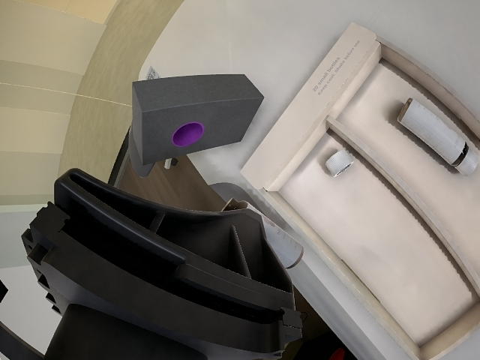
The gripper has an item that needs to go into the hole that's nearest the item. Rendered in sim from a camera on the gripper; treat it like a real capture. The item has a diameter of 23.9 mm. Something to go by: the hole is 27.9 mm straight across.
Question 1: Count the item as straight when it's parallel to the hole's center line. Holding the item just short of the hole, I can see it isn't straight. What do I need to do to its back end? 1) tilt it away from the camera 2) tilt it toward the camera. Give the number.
2

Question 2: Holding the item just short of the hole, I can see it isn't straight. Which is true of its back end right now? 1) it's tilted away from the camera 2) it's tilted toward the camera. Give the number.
1

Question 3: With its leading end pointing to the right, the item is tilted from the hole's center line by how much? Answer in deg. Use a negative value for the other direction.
-23

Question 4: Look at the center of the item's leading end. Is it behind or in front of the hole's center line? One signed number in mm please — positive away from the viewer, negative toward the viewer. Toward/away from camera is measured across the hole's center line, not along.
0.0
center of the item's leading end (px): (226,206)
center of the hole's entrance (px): (188,134)
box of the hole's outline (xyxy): [172, 123, 202, 145]
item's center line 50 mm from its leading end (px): (276,244)
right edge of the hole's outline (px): (202,127)
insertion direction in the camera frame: [-0.49, -0.81, 0.32]
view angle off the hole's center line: 54°
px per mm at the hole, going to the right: 1.2
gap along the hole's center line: 71.5 mm
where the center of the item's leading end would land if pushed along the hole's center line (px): (188,134)
